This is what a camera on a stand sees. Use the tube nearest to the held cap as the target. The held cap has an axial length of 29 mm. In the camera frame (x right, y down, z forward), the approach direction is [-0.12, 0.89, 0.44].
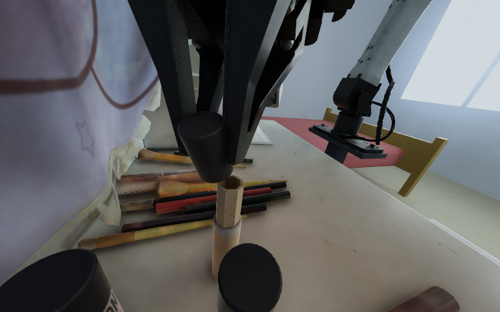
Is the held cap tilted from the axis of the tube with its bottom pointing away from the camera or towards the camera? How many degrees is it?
19.7° away
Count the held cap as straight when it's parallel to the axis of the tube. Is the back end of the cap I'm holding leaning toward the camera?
Yes.
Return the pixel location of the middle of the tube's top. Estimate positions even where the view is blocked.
(230, 182)
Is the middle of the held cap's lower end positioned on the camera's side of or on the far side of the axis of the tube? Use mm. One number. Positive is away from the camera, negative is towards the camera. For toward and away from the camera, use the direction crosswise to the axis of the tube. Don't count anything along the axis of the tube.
5.2
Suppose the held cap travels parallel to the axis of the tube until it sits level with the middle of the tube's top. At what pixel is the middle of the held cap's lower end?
(216, 176)
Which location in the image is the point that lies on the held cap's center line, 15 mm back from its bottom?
(209, 148)
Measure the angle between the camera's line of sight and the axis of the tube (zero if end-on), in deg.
53.4
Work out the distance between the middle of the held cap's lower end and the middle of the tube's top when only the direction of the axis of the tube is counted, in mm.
4.8
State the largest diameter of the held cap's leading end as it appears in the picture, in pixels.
36
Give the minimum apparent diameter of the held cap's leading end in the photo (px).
27
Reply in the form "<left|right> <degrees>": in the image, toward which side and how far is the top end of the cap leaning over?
left 11.5
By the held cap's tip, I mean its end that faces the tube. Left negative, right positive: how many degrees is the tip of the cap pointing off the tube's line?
11.5°
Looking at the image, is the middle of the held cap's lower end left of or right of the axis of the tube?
Left
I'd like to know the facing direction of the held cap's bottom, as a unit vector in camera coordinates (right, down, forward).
[0.04, 0.68, 0.73]
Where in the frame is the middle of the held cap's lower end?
(216, 168)
